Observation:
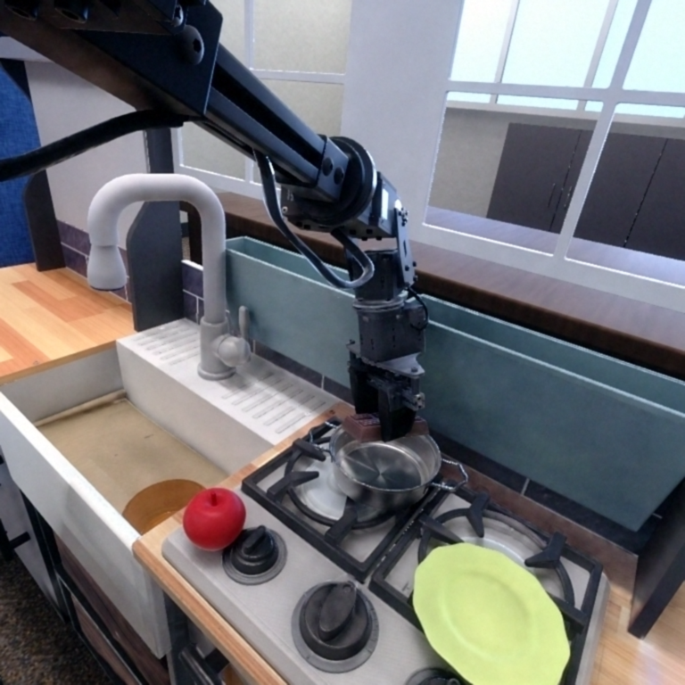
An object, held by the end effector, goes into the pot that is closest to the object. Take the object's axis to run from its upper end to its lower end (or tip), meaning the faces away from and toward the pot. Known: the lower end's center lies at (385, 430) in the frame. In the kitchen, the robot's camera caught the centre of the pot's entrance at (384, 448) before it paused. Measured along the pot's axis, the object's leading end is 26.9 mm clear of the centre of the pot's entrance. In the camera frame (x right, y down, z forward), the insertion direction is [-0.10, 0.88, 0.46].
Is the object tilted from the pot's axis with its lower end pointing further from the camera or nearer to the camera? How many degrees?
nearer, 16.3 degrees
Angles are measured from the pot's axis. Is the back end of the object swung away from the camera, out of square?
Yes
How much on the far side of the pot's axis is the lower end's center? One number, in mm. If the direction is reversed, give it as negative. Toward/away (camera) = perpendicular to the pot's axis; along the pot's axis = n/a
-10
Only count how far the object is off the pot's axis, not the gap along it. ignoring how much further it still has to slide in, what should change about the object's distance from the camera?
make it farther
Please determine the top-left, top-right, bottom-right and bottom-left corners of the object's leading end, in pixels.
(339, 427), (406, 419), (430, 434), (360, 443)
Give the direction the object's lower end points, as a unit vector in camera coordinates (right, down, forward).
[-0.10, 0.98, 0.19]
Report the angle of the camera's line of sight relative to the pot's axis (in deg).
49.8 degrees
